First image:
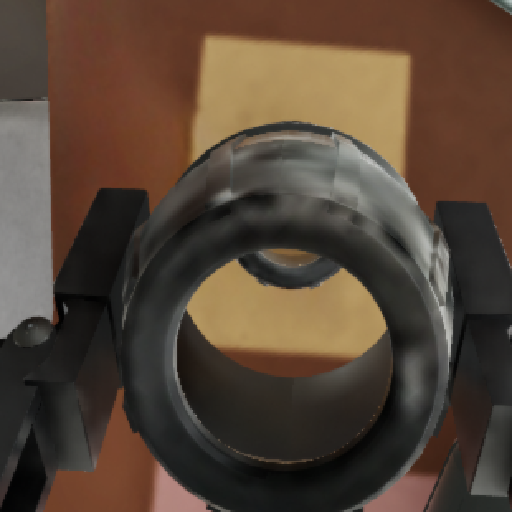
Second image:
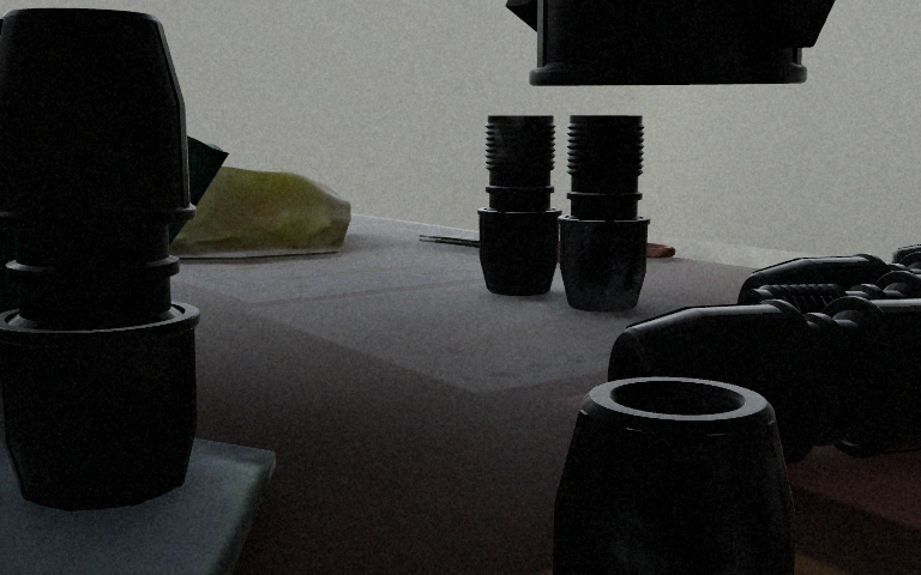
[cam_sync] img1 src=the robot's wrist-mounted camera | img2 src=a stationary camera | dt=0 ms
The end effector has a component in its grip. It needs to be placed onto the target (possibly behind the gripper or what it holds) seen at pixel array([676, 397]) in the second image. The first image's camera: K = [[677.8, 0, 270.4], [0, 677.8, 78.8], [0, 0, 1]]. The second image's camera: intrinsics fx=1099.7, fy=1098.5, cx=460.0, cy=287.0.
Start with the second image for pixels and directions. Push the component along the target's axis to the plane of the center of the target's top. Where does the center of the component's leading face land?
[655, 402]

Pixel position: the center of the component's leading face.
[664, 84]

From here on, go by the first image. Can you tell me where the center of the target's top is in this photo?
[292, 223]

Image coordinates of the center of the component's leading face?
[290, 258]

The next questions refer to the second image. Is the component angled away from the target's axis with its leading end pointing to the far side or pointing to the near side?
far side

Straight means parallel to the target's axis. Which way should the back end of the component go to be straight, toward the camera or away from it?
Away from the camera, by 2°.

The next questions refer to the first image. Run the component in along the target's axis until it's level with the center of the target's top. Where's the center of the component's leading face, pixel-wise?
[291, 200]

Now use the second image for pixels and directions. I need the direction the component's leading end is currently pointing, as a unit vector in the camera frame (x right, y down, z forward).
[0.01, 0.98, 0.18]

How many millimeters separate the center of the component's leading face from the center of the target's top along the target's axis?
56.4 mm

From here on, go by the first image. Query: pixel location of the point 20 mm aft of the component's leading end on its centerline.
[288, 292]

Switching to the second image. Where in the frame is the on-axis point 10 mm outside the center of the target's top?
[678, 343]

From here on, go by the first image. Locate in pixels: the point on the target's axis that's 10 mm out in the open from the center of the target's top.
[292, 231]

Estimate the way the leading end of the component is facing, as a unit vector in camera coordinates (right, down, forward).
[0.05, 0.03, 1.00]

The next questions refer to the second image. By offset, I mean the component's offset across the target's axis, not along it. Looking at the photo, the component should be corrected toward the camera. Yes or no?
No

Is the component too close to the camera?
Yes.
